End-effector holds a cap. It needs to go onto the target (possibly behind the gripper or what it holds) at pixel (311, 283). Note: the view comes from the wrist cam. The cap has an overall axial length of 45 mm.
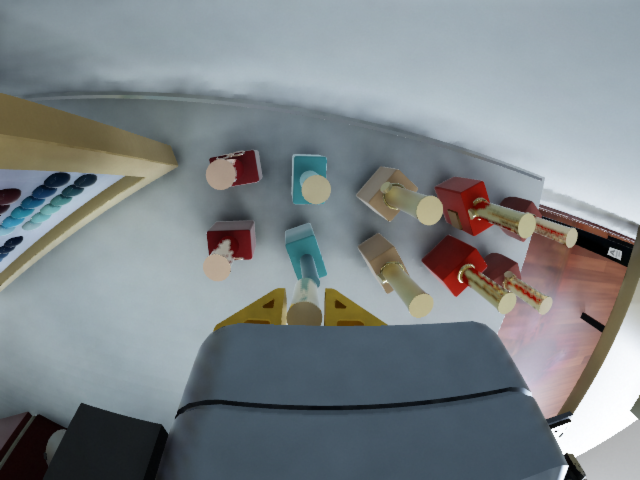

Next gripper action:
Swing the cap's tail end 3.2° to the right and 9.5° further from the camera, pivoting on its leading end. Move the cap 3.6 mm to the right and 1.2 mm nearer to the camera. Then push it straight on.

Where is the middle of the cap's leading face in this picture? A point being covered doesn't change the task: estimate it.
(305, 288)

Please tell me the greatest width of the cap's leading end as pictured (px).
23 px

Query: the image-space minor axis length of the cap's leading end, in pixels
22 px

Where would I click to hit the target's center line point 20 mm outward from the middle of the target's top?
(315, 299)

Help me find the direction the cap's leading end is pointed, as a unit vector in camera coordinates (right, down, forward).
[-0.03, -0.12, 0.99]

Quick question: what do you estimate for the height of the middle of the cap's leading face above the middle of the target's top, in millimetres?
2.9 mm

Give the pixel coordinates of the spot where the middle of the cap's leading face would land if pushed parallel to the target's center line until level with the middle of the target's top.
(305, 286)

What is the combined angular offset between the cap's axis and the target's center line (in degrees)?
10.0°

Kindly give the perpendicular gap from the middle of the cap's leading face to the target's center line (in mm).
3.8 mm
